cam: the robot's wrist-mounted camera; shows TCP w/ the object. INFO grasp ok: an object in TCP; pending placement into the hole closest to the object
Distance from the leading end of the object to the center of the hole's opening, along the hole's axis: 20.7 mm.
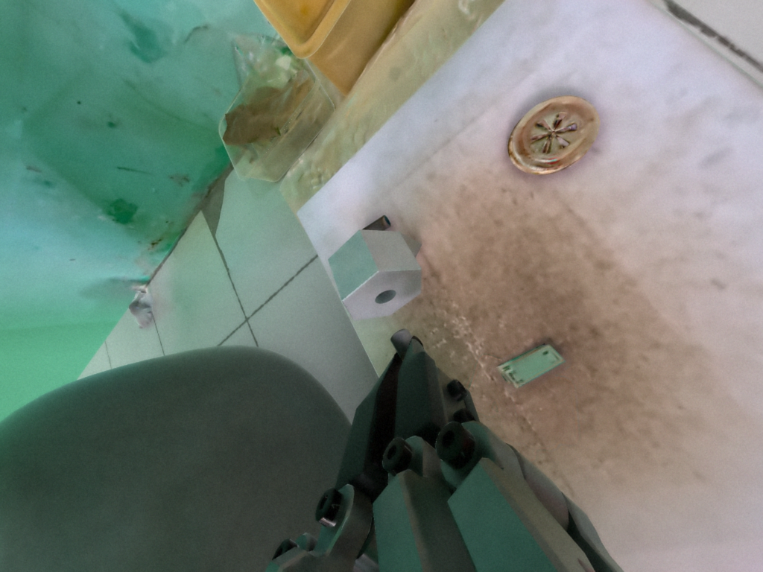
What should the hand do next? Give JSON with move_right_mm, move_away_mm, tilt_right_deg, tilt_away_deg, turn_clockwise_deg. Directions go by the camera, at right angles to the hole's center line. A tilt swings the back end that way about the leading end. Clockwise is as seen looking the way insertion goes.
{"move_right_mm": 1.8, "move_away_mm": -0.7, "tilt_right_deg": -8, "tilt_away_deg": 3, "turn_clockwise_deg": 0}
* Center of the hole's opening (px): (385, 296)
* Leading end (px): (398, 334)
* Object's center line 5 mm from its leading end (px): (404, 343)
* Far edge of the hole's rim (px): (387, 301)
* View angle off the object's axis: 68°
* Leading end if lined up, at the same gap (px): (402, 332)
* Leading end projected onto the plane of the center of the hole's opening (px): (382, 298)
